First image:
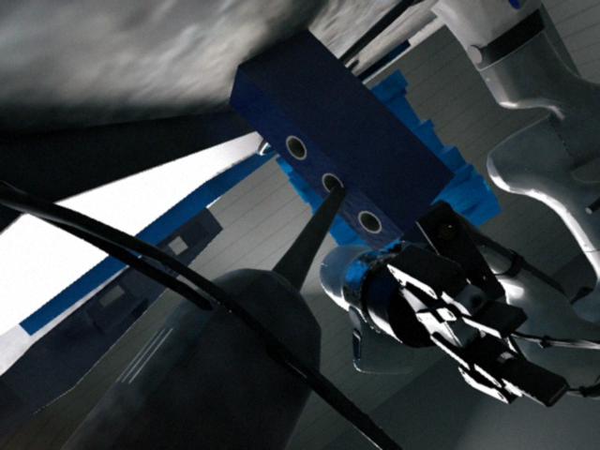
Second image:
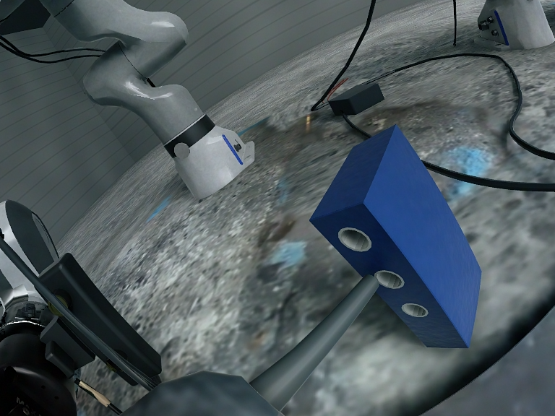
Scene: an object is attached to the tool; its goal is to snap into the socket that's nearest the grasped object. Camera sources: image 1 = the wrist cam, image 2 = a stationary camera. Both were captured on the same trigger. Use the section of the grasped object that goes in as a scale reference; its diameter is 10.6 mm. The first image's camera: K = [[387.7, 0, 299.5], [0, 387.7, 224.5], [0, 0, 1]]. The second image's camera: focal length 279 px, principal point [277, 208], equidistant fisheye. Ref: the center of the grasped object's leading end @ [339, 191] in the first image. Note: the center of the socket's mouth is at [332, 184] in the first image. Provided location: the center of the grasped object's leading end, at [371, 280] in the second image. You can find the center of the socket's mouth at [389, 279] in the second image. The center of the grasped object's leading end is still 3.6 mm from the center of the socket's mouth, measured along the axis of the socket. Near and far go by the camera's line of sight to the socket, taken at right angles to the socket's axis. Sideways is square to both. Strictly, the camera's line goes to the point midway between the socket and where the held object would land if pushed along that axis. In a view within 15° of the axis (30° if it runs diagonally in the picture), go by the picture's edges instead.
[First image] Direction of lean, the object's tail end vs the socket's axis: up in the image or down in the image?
Down
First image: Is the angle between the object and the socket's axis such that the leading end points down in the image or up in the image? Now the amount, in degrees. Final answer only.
Up, 11°
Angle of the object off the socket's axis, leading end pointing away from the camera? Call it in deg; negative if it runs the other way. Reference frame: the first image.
+9
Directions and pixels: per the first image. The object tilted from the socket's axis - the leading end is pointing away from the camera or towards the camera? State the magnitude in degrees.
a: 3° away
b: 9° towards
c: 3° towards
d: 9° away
d
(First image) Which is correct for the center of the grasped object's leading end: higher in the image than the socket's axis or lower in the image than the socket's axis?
Lower
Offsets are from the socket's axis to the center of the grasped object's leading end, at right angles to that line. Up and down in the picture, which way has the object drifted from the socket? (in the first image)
Down
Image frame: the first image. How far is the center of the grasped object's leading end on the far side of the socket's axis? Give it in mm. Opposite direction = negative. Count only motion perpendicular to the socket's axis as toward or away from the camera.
-5
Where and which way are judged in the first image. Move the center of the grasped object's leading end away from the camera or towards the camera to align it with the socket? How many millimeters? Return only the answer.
Away, 5 mm
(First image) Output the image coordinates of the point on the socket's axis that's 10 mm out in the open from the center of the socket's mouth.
[320, 195]
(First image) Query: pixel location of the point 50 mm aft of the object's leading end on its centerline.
[293, 267]
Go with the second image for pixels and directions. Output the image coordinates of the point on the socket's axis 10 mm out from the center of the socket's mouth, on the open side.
[381, 300]
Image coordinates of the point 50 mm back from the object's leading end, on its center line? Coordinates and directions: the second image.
[288, 374]
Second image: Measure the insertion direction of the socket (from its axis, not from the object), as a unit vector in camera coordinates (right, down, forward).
[0.50, -0.68, 0.54]
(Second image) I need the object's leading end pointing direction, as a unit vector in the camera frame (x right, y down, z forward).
[0.70, -0.55, 0.46]
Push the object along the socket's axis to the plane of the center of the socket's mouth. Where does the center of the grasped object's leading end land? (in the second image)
[374, 273]
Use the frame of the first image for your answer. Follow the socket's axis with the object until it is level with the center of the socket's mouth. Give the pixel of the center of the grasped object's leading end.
[343, 187]
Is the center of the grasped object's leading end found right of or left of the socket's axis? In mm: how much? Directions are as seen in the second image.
Left, 7 mm
